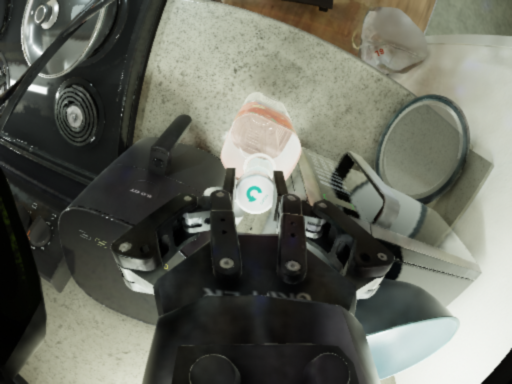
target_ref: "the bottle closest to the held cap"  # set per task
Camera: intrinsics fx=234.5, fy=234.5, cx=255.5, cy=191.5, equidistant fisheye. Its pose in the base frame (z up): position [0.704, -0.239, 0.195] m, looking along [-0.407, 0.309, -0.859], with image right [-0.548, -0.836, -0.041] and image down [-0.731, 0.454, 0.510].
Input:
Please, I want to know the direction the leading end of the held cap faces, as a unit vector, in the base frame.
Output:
[-0.23, 0.25, -0.94]
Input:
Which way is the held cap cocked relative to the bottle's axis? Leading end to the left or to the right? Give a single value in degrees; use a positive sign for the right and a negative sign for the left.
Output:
-3
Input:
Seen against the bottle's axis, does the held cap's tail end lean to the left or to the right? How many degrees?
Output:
3° right
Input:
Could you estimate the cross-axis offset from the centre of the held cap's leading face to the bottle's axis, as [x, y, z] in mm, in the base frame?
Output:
[-3.3, 0.5, 0.0]
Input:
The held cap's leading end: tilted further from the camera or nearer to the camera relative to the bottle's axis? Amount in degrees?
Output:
19° further
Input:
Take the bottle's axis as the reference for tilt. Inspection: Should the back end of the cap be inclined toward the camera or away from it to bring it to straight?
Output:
The back end should be inclined 19° away from the camera.
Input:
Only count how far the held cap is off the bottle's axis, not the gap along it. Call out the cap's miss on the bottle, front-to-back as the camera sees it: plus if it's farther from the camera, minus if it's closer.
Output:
-2.9 mm
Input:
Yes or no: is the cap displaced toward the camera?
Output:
Yes
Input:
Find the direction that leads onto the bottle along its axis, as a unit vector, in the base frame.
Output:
[0.00, 0.00, -1.00]
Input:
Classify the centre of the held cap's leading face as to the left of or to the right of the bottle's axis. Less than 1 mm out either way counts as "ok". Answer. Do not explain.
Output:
left
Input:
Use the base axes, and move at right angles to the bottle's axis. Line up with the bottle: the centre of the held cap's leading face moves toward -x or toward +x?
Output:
-x
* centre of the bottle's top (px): (257, 177)
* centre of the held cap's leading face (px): (254, 188)
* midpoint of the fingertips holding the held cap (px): (253, 180)
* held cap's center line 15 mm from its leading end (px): (255, 192)
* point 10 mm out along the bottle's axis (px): (257, 183)
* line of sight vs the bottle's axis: 27°
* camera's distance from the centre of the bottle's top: 21.3 cm
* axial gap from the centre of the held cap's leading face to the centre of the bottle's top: 25.3 mm
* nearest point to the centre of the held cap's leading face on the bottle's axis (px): (256, 192)
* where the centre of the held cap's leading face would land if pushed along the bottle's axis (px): (256, 174)
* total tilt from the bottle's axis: 20°
